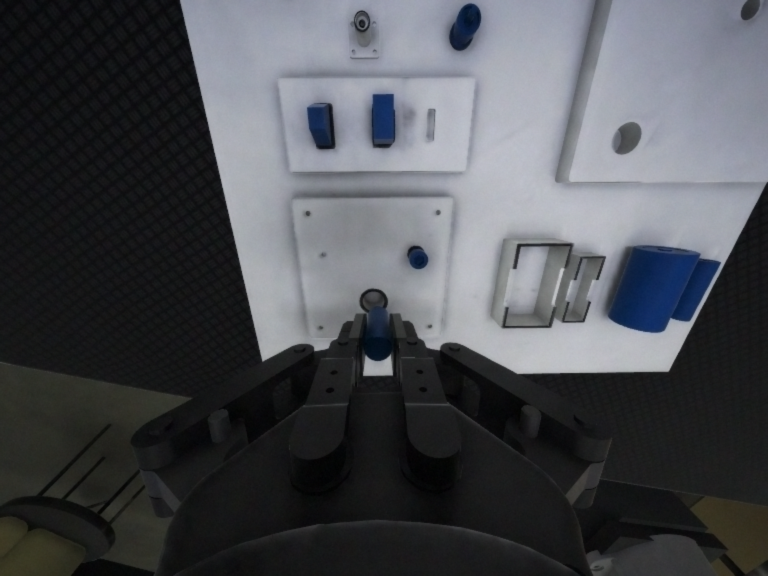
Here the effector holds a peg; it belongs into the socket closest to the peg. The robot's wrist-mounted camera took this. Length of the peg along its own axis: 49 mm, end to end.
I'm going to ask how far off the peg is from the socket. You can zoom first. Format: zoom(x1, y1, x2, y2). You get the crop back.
zoom(330, 280, 430, 380)
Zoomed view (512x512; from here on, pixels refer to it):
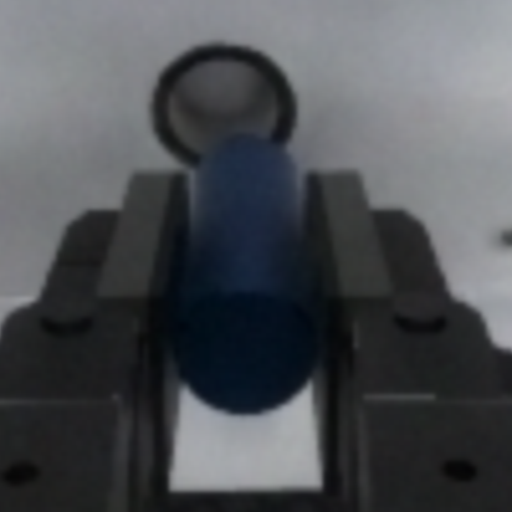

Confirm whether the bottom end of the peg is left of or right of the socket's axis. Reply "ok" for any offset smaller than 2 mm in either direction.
right

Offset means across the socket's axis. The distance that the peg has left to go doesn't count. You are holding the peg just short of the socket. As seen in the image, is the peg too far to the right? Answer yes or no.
Yes

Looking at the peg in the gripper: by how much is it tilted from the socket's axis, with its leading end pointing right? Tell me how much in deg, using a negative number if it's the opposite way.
0

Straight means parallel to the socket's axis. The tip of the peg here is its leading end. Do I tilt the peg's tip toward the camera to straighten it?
Yes.

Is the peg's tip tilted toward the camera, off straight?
No.

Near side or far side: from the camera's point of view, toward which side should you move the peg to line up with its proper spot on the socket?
Near side

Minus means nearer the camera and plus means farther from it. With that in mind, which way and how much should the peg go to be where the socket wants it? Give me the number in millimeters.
-5 mm

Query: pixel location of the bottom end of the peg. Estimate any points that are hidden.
[247, 184]

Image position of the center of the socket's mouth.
[223, 110]

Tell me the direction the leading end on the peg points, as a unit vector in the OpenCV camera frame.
[-0.02, -0.26, 0.97]

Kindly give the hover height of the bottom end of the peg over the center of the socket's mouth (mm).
14 mm

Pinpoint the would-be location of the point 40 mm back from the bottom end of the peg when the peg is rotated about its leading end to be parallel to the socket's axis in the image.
[243, 346]

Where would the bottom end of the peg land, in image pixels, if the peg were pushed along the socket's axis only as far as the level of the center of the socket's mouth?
[248, 142]
